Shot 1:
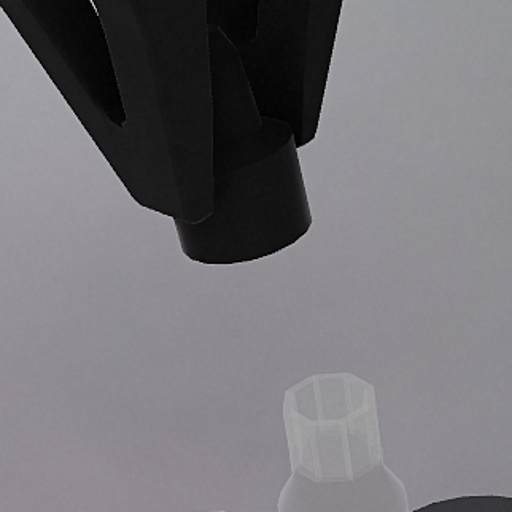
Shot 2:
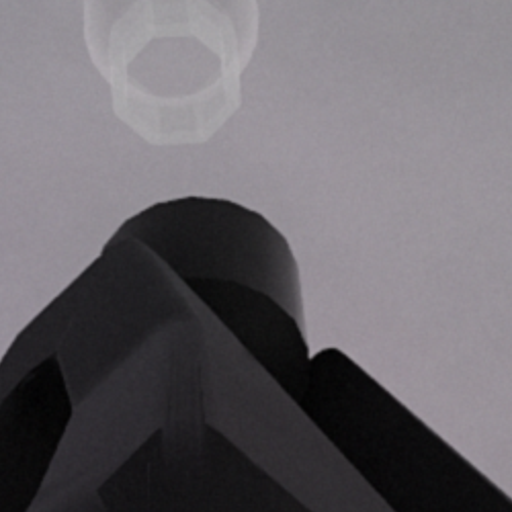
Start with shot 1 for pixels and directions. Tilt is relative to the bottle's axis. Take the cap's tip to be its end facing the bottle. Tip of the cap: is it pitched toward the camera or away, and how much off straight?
Toward, 2°

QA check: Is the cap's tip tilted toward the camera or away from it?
The tip is tilted 2° toward the camera.

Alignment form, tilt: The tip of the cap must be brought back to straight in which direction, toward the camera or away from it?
The tip must be brought back 2° away from the camera.

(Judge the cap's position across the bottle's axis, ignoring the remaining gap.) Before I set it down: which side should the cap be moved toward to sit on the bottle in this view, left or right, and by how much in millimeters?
Right, 8.1 millimeters

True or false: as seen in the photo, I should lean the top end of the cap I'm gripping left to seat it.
False

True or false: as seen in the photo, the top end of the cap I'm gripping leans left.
True
